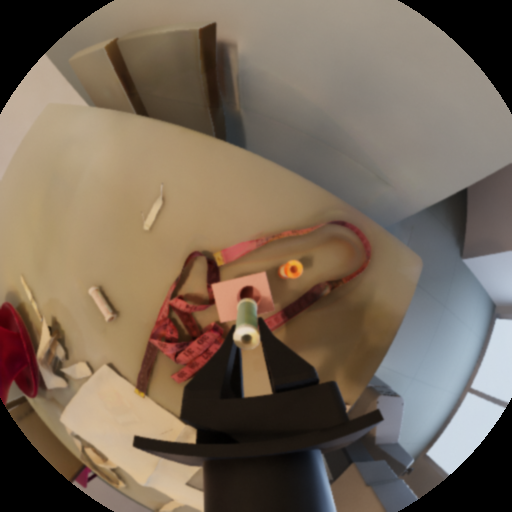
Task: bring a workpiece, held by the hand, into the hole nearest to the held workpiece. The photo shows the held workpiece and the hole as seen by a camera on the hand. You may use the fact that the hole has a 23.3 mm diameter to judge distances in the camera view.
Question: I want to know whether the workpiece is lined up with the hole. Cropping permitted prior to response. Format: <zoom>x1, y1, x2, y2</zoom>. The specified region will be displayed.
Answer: <zoom>200, 260, 300, 360</zoom>
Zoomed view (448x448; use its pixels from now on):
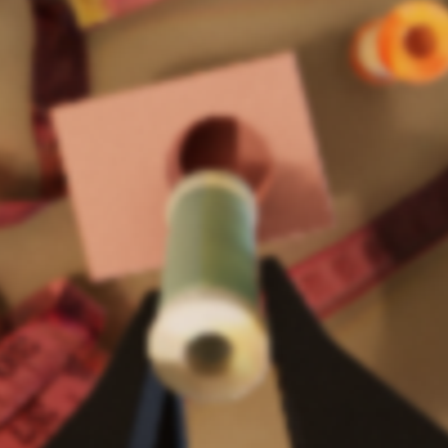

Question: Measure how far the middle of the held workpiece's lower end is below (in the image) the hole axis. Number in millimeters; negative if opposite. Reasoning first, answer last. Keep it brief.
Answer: Leading end at (211, 209), hole at (219, 168)
Gap along the axis ≈ 12.8 mm
Pushed straight in, it lands at (215, 202)
Its miss has a component of 34.0 px down in the image
Scale that way ≈ 4.56 px/mm
Offset = 34.0 / 4.56 = 7.5 mm
So: +7.5

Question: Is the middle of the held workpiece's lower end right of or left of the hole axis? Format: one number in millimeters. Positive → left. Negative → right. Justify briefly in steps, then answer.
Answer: Leading end at (211, 209), hole at (219, 168)
Gap along the axis ≈ 12.8 mm
Pushed straight in, it lands at (215, 202)
Its miss has a component of 4.1 px left
Scale that way ≈ 4.61 px/mm
Offset = 4.1 / 4.61 = 0.9 mm
So: +0.9

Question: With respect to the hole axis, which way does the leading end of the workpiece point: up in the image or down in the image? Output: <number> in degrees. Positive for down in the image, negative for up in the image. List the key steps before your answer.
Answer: Leading end at (211, 209)
50 mm back along its center line: (210, 333)
If it were straight, that would be at (194, 250)
The difference has a component of 85.3 px down in the image
At about 6.41 px/mm, that's 85.3 / 6.41 = 13.3 mm
Its tail end leans asin(13.3 / 50) = 15° that way, so its leading end points up in the image
So: -15
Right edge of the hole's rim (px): (273, 168)
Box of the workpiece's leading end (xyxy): [167, 168, 256, 249]
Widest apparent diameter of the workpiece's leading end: 89 px
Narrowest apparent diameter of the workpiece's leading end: 81 px
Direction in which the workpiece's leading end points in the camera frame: [-0.03, -0.14, 0.99]
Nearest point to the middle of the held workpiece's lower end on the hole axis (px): (216, 173)
